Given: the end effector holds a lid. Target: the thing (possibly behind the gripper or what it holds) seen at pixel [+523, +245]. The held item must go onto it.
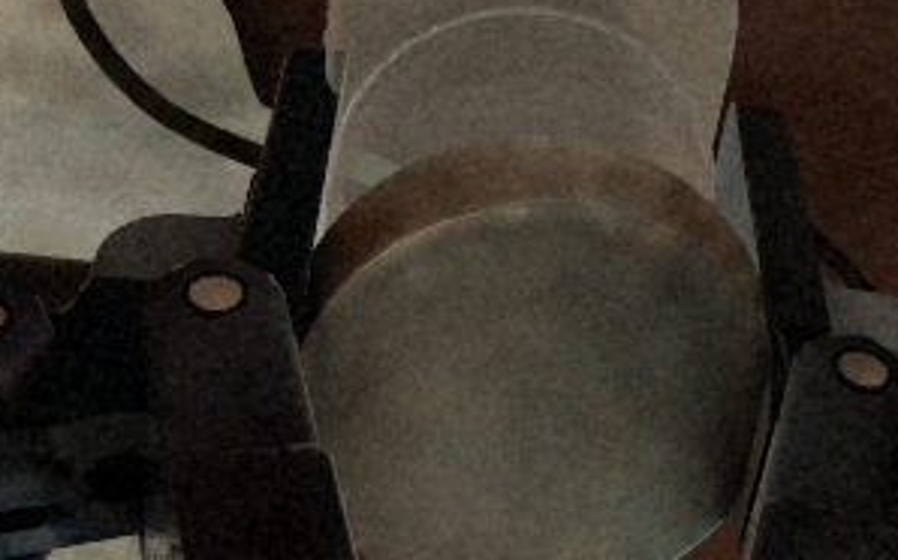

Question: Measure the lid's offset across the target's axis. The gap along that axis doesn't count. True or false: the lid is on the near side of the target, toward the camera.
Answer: False
